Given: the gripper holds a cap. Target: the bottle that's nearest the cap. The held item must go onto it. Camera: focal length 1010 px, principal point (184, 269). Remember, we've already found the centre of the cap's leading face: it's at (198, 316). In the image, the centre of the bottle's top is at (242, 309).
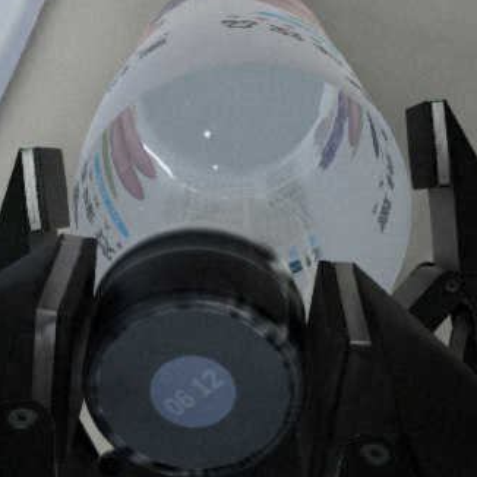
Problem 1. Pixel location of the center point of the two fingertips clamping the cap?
(198, 323)
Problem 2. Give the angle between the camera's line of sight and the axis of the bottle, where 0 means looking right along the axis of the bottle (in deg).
24°
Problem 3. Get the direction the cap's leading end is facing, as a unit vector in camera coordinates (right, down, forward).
[0.05, -0.46, 0.89]
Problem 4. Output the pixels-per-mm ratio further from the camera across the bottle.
5.9
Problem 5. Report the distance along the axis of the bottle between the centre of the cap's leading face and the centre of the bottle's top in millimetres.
4.4 mm
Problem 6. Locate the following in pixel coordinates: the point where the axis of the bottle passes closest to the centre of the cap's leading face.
(242, 321)
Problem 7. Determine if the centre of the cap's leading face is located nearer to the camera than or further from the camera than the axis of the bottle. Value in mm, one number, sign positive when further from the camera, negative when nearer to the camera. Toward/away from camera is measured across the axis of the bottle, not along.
-0.7
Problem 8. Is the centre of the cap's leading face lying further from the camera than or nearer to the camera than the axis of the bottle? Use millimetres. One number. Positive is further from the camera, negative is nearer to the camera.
-0.7
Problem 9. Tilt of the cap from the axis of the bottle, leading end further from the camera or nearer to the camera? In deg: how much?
nearer, 6°
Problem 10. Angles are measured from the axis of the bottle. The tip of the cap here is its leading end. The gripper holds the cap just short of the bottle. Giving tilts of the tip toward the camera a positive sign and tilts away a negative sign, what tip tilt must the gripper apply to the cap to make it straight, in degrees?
-6°
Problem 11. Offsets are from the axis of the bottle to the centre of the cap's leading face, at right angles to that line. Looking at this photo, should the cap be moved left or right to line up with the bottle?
It should be moved right.
